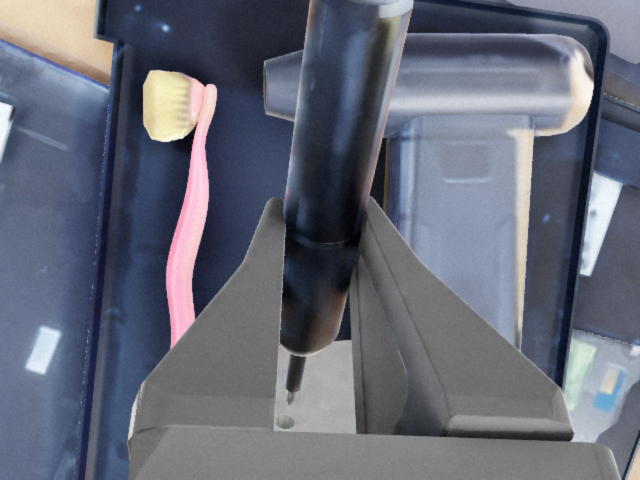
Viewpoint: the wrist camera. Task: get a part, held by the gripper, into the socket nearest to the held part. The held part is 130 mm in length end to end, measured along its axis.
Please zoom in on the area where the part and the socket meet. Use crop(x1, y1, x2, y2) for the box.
crop(200, 310, 350, 460)
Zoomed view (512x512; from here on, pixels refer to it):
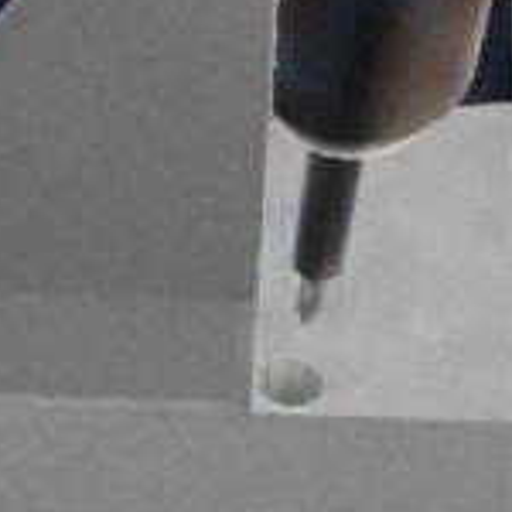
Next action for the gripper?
Swing the part's back end 14° away from the camera, pivoting on its leading end. Shift the part 0.20 cm away from the camera. Then slide it straight in.
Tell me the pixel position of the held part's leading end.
(306, 323)
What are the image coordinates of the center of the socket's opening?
(290, 382)
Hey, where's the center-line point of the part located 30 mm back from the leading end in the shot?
(344, 109)
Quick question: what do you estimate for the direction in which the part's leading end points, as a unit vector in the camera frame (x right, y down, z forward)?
[-0.13, 0.72, 0.68]
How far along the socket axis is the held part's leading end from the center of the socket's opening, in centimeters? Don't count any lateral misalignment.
0.90 cm
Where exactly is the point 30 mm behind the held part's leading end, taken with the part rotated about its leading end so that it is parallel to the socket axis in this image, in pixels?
(355, 49)
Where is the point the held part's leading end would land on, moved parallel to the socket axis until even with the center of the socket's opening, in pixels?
(292, 399)
